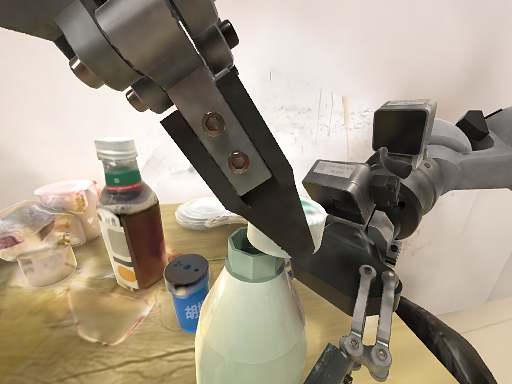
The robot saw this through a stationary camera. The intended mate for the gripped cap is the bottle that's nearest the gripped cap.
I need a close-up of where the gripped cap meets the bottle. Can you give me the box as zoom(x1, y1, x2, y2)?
zoom(180, 140, 390, 350)
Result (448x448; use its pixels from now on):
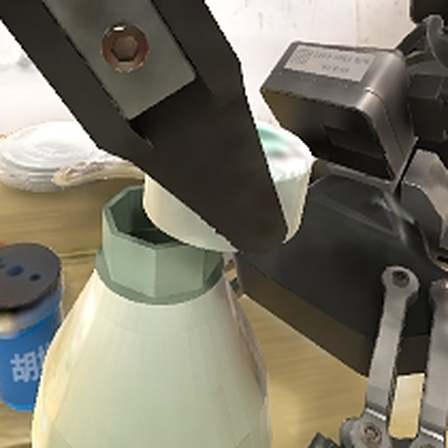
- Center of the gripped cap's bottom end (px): (220, 207)
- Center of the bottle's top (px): (162, 211)
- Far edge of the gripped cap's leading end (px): (218, 172)
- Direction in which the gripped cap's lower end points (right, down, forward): [-0.07, 0.94, 0.33]
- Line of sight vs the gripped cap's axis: 60°
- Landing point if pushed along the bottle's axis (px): (219, 224)
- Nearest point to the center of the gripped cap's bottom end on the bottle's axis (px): (162, 194)
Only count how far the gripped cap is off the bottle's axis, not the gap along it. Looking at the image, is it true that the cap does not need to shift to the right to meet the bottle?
Yes
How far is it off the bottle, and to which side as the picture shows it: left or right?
12 mm to the right
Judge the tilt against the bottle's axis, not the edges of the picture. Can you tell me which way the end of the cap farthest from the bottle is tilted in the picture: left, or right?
Right
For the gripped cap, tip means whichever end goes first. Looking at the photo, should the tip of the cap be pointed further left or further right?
It should be pointed further right.
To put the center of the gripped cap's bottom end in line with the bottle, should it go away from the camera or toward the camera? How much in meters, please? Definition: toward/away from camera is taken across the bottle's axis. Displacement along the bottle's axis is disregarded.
0.003 m away
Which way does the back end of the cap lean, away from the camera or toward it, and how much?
Away from the camera, 2 degrees.
